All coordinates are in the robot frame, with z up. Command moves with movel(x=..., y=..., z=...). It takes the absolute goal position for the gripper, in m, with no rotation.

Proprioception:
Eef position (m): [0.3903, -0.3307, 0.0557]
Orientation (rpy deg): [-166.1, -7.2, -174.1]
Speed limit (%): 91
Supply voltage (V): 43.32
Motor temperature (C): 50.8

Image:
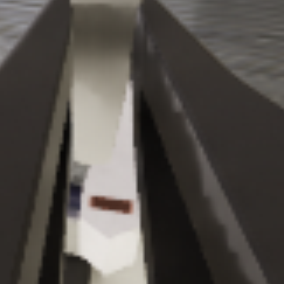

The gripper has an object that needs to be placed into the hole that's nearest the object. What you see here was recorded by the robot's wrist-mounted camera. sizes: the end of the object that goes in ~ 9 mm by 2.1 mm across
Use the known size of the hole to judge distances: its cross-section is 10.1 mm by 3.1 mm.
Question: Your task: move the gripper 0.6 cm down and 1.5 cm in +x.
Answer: movel(x=0.4053, y=-0.3307, z=0.0497)
